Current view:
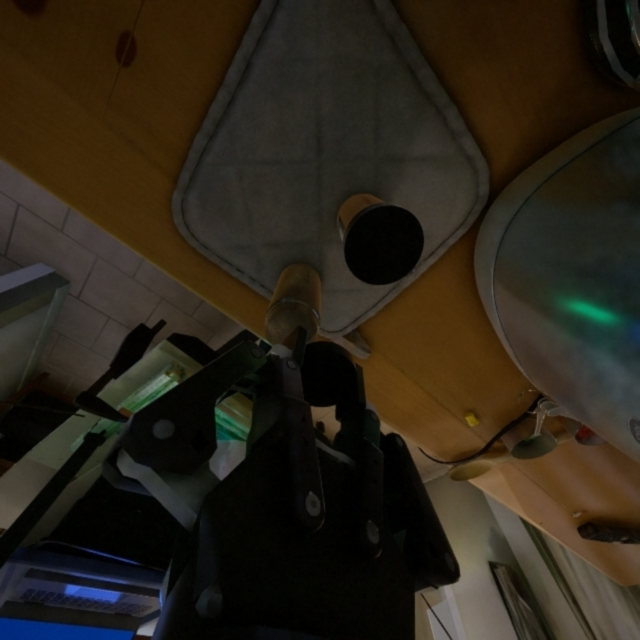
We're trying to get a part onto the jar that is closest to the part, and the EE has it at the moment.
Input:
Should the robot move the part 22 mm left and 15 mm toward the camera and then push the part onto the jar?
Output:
Not yet. Swing the part's tail end 7 degrees away from the camera, pivoting on its leading end. Then make that move, and push it straight on.
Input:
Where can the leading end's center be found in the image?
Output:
(321, 370)
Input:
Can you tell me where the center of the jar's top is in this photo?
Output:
(291, 332)
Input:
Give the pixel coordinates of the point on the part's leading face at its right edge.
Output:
(355, 372)
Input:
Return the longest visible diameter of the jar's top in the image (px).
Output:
53 px
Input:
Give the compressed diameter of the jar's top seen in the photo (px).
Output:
43 px
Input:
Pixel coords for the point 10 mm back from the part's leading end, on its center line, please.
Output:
(322, 380)
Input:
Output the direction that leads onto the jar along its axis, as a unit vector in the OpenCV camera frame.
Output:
[0.00, -0.52, 0.85]
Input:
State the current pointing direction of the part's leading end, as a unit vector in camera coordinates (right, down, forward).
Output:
[-0.02, -0.42, 0.91]
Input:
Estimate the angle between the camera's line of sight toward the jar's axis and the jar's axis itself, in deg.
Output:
35 degrees
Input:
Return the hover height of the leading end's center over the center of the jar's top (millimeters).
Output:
18 mm
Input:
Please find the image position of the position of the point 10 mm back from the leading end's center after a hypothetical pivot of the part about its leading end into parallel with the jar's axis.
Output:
(321, 381)
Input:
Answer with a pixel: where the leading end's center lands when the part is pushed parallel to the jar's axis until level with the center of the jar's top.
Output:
(321, 352)
